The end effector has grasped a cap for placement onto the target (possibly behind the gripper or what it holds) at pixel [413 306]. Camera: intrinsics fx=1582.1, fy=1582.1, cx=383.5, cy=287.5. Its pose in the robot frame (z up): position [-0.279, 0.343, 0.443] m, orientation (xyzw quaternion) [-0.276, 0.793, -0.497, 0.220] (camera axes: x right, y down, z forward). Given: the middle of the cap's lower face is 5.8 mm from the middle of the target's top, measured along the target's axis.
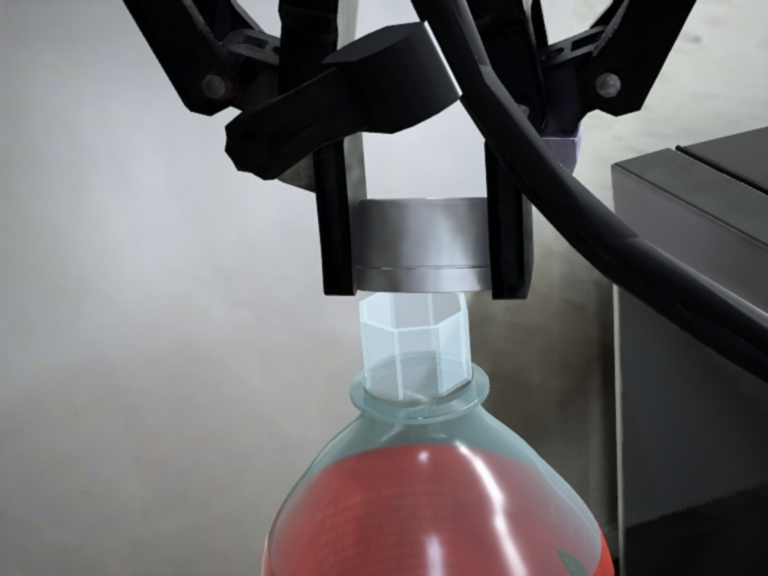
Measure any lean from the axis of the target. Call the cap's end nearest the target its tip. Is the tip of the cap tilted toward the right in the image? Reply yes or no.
no
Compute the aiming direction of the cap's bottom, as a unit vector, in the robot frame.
[-0.19, 0.31, -0.93]
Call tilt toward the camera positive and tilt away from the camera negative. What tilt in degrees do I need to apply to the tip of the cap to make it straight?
-21°
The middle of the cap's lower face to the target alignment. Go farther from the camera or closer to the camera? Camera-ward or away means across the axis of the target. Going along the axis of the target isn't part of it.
farther
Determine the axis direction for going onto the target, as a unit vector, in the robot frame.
[0.00, 0.00, -1.00]
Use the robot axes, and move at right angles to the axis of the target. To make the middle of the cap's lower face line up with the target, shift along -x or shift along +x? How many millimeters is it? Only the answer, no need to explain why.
5 mm +x
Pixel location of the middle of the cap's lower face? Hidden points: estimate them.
(426,288)
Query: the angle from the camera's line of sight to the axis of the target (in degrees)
65
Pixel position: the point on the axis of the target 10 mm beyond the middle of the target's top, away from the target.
(410,265)
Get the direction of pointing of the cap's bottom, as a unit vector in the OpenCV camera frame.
[0.01, 1.00, 0.06]
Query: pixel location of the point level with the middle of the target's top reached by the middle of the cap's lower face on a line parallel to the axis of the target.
(428,312)
